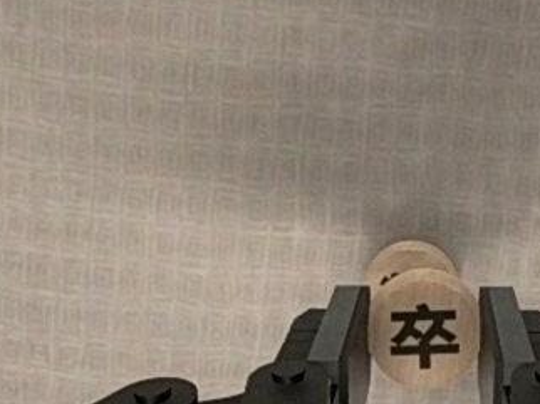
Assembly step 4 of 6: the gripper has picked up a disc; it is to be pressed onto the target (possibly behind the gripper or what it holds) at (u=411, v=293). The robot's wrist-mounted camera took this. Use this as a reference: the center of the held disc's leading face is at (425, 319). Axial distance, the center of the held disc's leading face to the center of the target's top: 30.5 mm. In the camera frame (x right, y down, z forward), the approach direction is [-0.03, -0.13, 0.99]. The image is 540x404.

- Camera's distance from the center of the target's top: 19.6 cm
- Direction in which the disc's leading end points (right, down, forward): [-0.01, -0.15, 0.99]
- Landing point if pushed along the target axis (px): (424, 283)

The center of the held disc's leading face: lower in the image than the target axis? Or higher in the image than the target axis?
Higher

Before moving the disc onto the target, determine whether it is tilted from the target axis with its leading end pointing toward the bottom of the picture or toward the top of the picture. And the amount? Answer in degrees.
Up, 1°
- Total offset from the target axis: 4.1 mm
